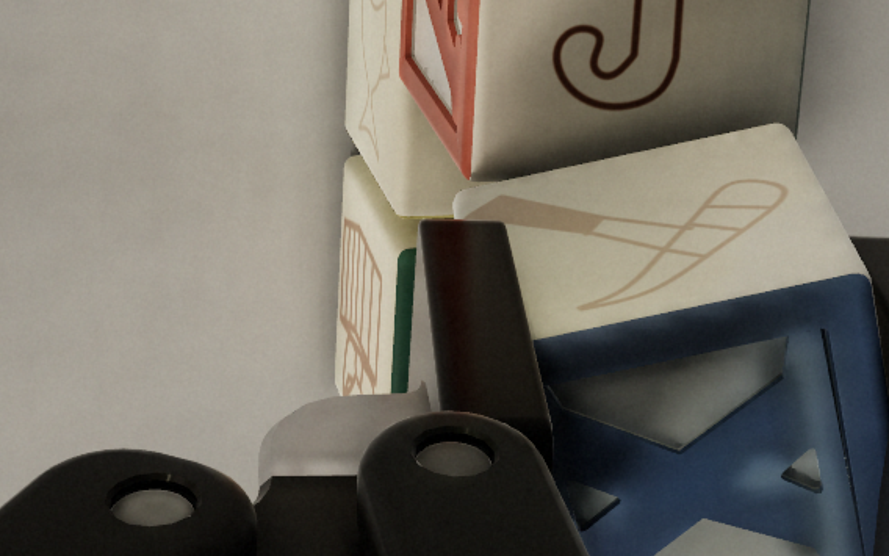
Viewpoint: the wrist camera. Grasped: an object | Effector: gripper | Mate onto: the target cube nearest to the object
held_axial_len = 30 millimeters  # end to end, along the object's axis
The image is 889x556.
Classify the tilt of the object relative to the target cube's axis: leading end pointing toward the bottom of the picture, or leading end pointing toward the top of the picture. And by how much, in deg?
Up, 3°

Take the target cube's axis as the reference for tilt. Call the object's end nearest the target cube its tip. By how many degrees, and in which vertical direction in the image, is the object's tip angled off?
3° up

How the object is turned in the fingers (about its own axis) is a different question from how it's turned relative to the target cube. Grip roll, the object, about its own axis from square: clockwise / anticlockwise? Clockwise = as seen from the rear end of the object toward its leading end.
Anticlockwise

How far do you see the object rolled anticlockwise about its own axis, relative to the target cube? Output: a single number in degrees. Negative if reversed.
15

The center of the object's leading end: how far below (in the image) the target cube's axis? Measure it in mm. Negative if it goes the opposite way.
2.7

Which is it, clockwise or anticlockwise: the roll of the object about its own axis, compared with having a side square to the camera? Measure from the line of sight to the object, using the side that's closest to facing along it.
Clockwise

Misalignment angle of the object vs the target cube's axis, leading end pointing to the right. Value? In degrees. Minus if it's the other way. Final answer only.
10

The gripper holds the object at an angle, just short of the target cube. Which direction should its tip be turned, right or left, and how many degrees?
Left, 10 degrees
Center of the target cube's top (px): (539, 148)
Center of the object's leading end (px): (646, 299)
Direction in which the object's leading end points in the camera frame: [-0.04, -0.35, 0.94]
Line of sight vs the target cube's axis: 25°
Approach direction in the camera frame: [-0.20, -0.29, 0.93]
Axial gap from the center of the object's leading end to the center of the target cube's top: 32.9 mm
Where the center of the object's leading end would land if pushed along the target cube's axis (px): (545, 172)
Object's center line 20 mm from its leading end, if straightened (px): (726, 400)
